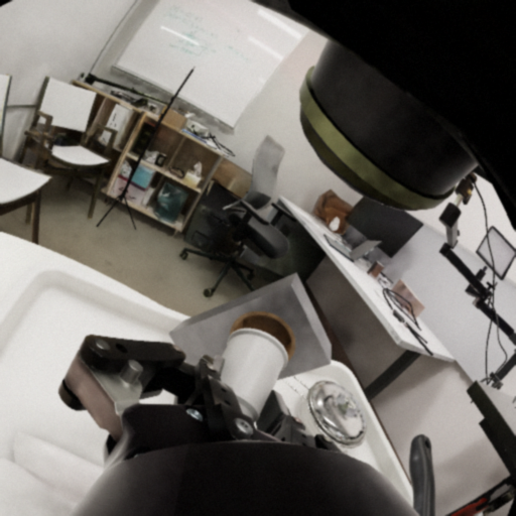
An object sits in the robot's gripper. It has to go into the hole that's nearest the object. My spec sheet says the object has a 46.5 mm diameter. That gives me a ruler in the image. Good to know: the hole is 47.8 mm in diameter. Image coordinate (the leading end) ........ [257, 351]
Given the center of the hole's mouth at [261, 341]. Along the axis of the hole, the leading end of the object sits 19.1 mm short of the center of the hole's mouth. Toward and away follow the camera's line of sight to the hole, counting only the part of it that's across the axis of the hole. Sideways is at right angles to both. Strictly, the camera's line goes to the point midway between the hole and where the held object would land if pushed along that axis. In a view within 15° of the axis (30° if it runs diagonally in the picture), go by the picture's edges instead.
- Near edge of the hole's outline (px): [273, 318]
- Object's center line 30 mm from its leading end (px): [241, 382]
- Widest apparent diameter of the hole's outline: 60 px
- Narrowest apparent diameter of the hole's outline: 49 px
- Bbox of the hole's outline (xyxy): [233, 315, 291, 366]
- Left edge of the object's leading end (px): [229, 337]
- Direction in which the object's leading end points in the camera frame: [0.34, -0.44, 0.83]
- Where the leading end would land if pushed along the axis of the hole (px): [263, 339]
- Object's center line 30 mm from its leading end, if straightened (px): [245, 375]
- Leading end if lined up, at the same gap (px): [255, 354]

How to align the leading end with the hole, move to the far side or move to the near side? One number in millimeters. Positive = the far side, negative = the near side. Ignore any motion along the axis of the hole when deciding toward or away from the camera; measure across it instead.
2.9

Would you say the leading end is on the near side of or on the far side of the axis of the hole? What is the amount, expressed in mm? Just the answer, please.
Near side, 2.9 mm

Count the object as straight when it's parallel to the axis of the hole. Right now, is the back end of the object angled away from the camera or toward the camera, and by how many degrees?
Away from the camera, 15.8 degrees
